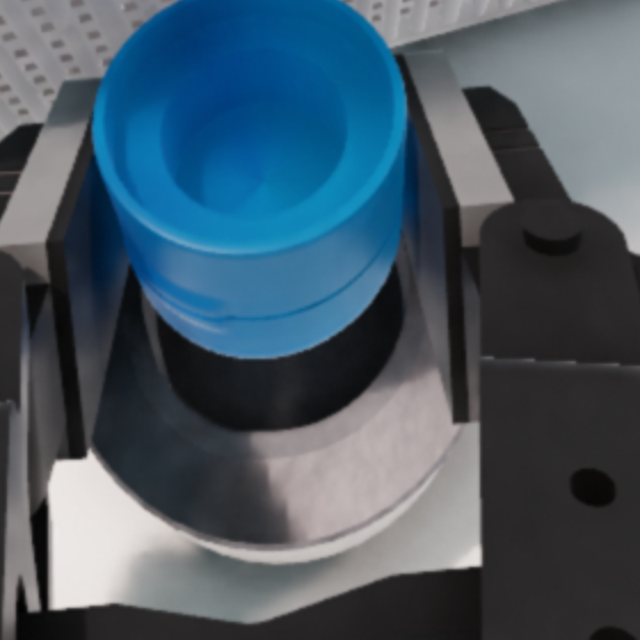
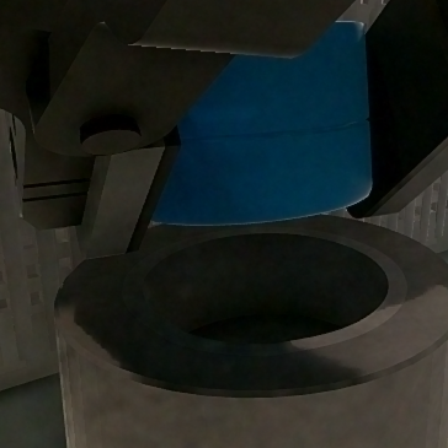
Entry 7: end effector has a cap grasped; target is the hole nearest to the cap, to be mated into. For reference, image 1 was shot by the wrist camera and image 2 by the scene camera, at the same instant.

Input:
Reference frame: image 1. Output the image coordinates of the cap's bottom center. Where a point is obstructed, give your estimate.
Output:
(267, 220)
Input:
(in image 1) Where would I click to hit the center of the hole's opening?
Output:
(274, 273)
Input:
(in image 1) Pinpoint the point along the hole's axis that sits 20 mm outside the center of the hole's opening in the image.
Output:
(266, 226)
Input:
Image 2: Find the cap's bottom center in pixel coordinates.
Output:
(258, 204)
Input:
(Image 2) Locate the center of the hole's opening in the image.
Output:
(268, 280)
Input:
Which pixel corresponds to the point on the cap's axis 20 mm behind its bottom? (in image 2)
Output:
(245, 61)
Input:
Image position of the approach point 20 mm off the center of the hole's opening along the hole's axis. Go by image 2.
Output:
(268, 146)
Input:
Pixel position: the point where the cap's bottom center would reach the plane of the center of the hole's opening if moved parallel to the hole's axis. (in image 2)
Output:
(259, 271)
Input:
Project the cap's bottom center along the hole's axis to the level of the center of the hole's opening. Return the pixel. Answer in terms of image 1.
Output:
(271, 245)
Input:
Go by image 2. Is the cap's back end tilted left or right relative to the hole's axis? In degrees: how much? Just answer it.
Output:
Left, 5°
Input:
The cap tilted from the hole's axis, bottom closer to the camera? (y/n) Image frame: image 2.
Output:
Yes
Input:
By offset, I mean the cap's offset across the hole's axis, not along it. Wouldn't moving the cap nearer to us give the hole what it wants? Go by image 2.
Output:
Yes
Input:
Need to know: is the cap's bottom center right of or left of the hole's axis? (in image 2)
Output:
Left
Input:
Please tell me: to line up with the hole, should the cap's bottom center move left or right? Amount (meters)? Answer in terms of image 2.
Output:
Right, 0.0013 m
